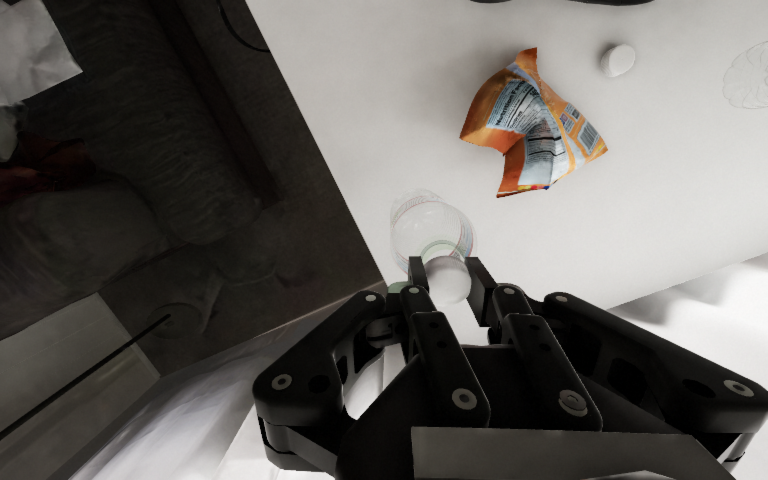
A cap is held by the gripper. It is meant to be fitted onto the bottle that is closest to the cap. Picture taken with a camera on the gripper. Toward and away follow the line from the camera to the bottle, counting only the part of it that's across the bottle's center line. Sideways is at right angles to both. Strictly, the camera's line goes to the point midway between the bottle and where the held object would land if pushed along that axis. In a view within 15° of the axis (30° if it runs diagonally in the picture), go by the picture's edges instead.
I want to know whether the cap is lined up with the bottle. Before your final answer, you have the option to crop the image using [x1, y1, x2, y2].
[390, 210, 510, 330]
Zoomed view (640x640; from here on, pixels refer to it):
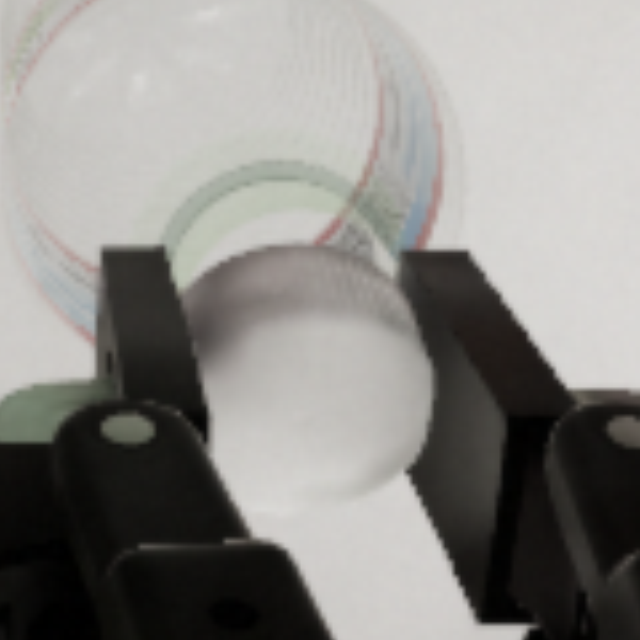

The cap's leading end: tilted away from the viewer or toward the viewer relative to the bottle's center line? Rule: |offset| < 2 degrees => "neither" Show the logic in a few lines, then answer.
Leading end at x=285, y=351
10 mm back along its center line: x=301, y=412
If it were straight, that would be at x=302, y=390
The difference has a component of 21.8 px away from the viewer
At about 9.3 px/mm, that's 21.8 / 9.3 = 2.3 mm
Its tail end leans asin(2.3 / 10) = 13° that way, so its leading end points toward the viewer
Final answer: Toward

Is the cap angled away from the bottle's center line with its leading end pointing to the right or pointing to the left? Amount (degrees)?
6 degrees right

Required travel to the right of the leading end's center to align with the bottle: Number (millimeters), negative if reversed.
2.3
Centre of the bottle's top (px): x=277, y=282
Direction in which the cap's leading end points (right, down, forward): [0.01, -0.50, 0.86]
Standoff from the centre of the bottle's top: 14.0 mm
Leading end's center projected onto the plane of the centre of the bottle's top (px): x=263, y=303
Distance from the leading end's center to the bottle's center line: 2.9 mm
